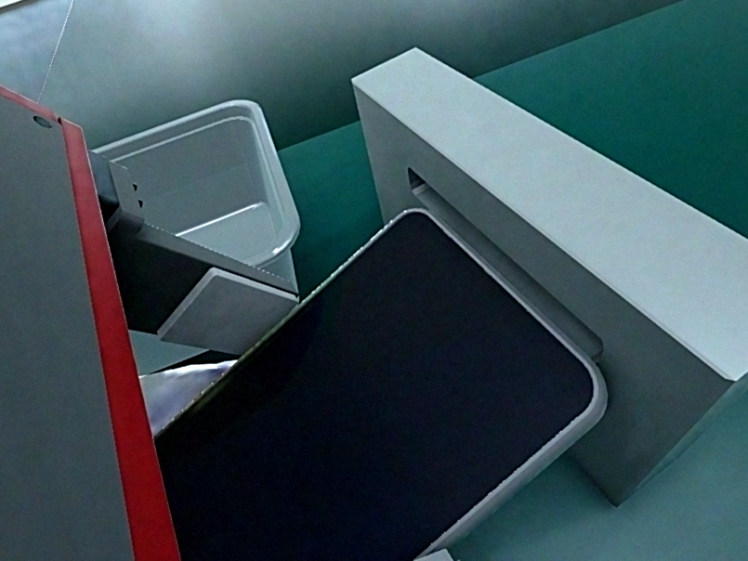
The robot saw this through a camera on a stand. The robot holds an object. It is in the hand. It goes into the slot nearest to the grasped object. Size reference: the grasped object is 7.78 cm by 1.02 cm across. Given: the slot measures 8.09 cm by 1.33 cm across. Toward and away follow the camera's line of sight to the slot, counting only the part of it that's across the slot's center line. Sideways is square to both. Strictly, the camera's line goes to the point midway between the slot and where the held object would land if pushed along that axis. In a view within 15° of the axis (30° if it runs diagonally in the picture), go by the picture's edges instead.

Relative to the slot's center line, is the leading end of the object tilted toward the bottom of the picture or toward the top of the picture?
Up
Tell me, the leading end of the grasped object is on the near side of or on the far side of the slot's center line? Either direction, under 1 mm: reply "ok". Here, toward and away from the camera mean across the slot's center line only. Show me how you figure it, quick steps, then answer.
Leading end at [503, 278], slot at [485, 249]
Gap along the axis ≈ 3.0 mm
Pushed straight in, it lands at [511, 273]
Its miss has a component of 7.5 px to the near side
Scale that way ≈ 1.43 px/mm
Offset = 7.5 / 1.43 = 5.2 mm
Answer: Near side
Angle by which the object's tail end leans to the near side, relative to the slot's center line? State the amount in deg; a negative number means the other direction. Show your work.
If it were straight, the object would be seen about 67° from end-on
It's seen about 84° from end-on
Its tail end leans 84 - 67 = 17° to the far side, so its leading end points to the near side
Answer: -17
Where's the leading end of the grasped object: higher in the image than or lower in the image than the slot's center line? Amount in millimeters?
9.4 mm lower
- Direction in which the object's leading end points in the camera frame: [0.74, -0.67, -0.03]
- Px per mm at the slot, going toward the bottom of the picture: 3.5
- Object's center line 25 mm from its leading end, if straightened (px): [430, 325]
